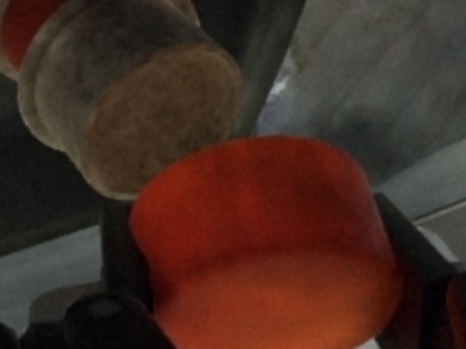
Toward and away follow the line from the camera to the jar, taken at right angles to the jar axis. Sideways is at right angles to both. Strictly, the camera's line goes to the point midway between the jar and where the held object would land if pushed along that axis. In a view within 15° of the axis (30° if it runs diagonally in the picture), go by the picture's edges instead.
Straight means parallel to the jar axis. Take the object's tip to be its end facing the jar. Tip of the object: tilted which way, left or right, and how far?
25° to the right
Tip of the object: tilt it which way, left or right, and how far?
25° to the left
